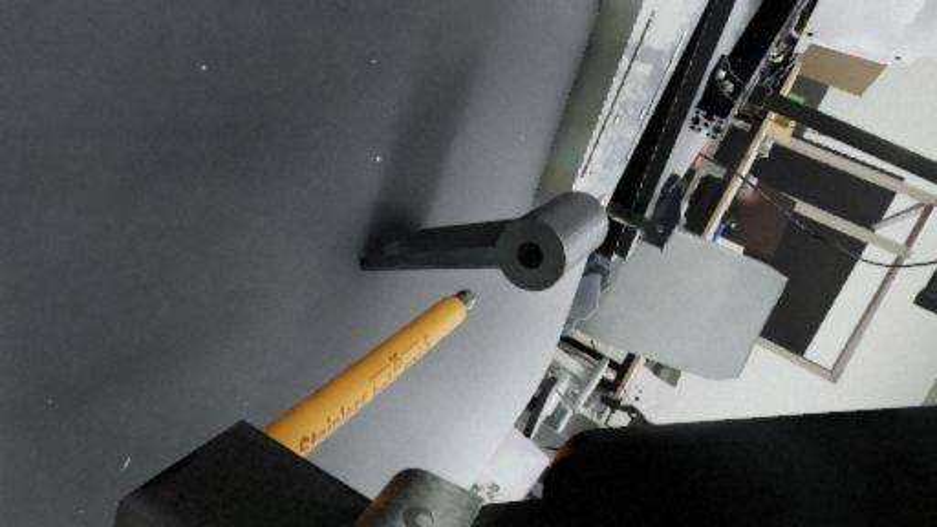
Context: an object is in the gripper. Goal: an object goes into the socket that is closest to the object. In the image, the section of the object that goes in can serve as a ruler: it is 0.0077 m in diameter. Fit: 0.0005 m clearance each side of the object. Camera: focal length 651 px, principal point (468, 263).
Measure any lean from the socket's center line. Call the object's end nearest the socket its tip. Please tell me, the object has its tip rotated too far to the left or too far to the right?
Too far to the left.

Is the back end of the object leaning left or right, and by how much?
Right, 6.3°

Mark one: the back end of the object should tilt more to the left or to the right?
left

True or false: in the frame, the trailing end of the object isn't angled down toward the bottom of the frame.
True

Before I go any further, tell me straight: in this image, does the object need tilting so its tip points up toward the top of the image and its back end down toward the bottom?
Yes

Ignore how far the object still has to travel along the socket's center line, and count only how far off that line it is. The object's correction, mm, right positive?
7 mm

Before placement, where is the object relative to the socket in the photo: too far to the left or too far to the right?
It's too far to the left.

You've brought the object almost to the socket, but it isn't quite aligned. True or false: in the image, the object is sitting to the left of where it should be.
True

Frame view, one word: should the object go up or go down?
up

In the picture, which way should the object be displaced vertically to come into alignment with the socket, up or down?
Up

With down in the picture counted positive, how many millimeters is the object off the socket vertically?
5 mm
